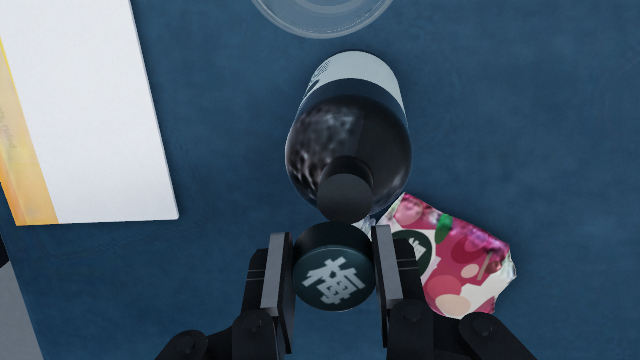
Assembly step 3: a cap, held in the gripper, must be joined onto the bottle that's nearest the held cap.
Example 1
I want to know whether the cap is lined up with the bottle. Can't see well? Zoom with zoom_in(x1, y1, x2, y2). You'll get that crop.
zoom_in(240, 150, 420, 330)
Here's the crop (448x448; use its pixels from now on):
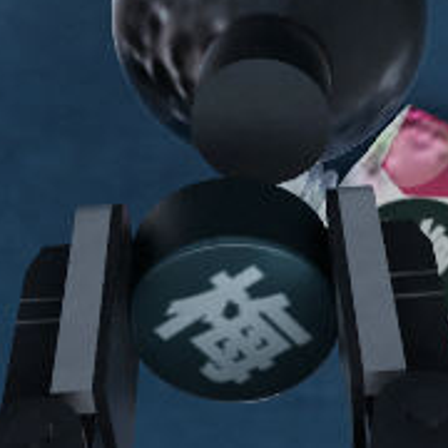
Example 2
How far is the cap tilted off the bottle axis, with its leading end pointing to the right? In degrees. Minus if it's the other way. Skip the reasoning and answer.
-5
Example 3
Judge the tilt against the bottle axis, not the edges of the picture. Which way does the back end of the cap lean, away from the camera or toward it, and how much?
Away from the camera, 6 degrees.
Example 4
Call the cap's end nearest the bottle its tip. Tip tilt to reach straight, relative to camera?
6° away from the camera.
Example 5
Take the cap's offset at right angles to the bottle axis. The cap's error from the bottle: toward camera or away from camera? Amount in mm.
Away from camera, 6 mm.
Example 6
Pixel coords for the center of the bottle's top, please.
(260, 123)
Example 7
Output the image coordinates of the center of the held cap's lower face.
(232, 258)
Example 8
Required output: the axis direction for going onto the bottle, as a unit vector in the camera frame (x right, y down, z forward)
[0.08, -0.40, 0.91]
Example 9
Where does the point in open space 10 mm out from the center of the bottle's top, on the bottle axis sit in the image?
(257, 150)
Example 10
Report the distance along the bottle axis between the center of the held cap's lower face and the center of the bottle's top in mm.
35 mm
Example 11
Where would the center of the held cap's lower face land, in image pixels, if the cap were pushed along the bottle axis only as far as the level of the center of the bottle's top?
(244, 152)
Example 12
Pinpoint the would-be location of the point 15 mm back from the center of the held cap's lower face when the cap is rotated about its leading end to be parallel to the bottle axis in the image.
(225, 316)
